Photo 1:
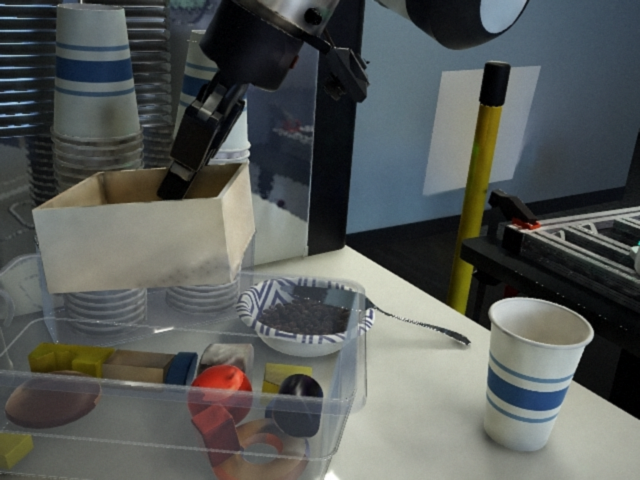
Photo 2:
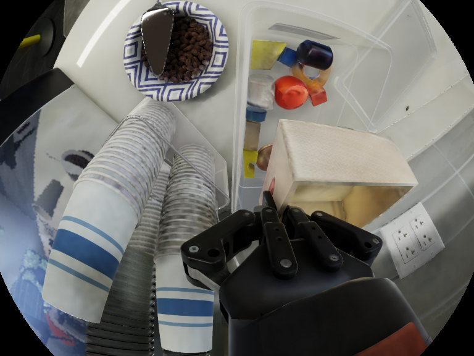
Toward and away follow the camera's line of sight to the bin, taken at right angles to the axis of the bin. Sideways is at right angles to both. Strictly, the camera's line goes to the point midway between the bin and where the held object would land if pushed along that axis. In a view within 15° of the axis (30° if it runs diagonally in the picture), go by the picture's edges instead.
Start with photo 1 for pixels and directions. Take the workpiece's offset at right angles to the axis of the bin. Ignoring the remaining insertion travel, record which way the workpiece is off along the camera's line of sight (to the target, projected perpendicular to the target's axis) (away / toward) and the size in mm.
Away, 3 mm
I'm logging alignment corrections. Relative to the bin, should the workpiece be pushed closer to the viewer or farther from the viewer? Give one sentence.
It should be pushed closer to the viewer.
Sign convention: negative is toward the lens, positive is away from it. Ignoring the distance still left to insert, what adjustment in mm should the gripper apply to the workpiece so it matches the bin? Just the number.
-3
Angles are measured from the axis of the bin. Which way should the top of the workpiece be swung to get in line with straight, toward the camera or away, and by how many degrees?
Toward the camera, 7°
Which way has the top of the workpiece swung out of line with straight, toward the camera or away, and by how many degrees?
Away from the camera, 7°
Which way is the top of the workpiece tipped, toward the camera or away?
away
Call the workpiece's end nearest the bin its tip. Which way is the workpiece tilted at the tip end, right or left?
Right
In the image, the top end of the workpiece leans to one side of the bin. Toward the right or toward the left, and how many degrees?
Toward the left, 7°
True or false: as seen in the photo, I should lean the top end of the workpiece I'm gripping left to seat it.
False
